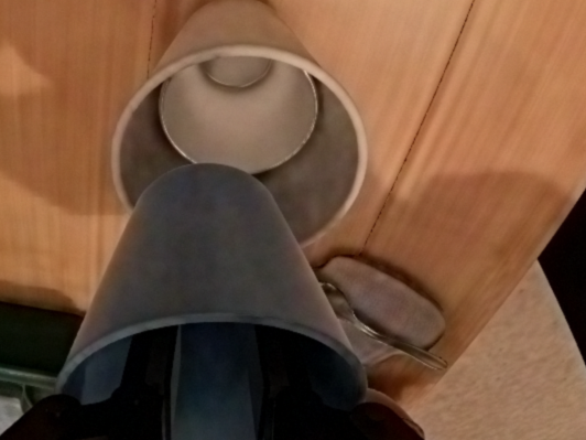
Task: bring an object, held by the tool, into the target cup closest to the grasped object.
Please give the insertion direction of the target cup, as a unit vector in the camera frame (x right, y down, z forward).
[0.04, -0.73, 0.68]
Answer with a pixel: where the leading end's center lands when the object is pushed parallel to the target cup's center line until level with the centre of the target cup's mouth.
[206, 207]
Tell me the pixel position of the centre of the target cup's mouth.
[239, 171]
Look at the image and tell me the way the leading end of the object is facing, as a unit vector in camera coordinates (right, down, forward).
[-0.02, -0.73, 0.68]
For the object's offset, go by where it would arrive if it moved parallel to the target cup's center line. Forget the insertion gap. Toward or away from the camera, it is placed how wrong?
Too far away from the camera
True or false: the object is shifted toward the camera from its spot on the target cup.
False
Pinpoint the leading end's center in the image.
[205, 218]
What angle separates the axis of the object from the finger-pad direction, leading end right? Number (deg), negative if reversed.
-2
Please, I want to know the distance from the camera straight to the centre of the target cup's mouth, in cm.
18.8 cm
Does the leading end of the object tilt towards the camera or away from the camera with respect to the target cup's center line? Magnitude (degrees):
0°
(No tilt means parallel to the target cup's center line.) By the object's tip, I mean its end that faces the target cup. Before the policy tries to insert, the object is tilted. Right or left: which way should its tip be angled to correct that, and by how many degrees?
Right, 3 degrees
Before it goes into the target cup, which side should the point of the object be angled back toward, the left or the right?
It should be angled back toward the right.
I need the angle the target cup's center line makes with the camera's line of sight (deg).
35°
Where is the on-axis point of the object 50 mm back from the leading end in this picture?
[208, 327]
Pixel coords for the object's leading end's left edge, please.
[135, 220]
